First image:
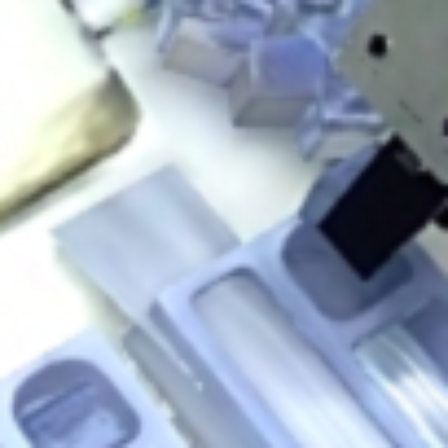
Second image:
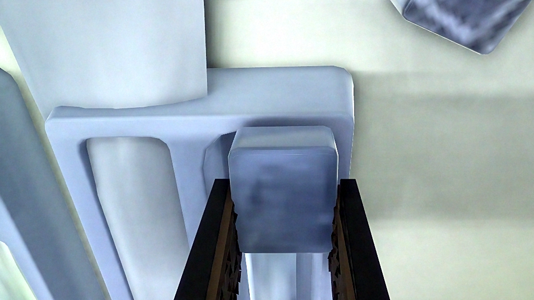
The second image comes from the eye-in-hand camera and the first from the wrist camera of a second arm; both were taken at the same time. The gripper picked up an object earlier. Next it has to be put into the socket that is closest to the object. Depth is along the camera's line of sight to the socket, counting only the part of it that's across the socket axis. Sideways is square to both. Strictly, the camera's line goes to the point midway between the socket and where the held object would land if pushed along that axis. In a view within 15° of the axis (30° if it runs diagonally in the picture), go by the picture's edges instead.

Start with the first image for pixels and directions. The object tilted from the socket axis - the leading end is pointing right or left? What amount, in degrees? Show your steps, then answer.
Leading end at (356, 224)
10 mm back along its center line: (370, 200)
If it were straight, that would be at (375, 204)
The difference has a component of 5.8 px left
At about 2.95 px/mm, that's 5.8 / 2.95 = 2.0 mm
Its rear end leans asin(2.0 / 10) = 12° that way, so its leading end points right
So: Right, 12°

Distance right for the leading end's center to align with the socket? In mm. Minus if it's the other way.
7.5

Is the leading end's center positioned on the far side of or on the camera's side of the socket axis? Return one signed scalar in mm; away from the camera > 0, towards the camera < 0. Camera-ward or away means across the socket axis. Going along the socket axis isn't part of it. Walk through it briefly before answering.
The first image: leading end at (356, 224), socket at (347, 264)
The second image: leading end at (284, 175), socket at (263, 187)
Let g be the gap along the axis, d the offset away from the first image's camera, and s the offset to the right in the first image
s ≈ -7.5 mm
In the first image it looks 10.4 mm out along the axis: 0.71 g + 0.71 d + 0.01 s = 10.4
In the second image it looks 6.0 mm across the axis (right is positive): 0.94 d + 0.33 s = 6.0
Solving: g = 5.7 mm, d = 9.0 mm
So: 9.0

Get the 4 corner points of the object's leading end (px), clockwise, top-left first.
(292, 217), (353, 179), (422, 231), (358, 270)

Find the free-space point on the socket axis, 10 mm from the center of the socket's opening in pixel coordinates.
(365, 245)

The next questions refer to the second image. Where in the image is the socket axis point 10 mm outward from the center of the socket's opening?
(262, 208)

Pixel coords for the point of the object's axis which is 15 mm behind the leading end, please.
(283, 200)

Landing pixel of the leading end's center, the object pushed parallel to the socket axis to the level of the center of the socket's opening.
(284, 163)

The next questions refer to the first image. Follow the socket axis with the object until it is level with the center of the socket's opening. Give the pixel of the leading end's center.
(345, 235)
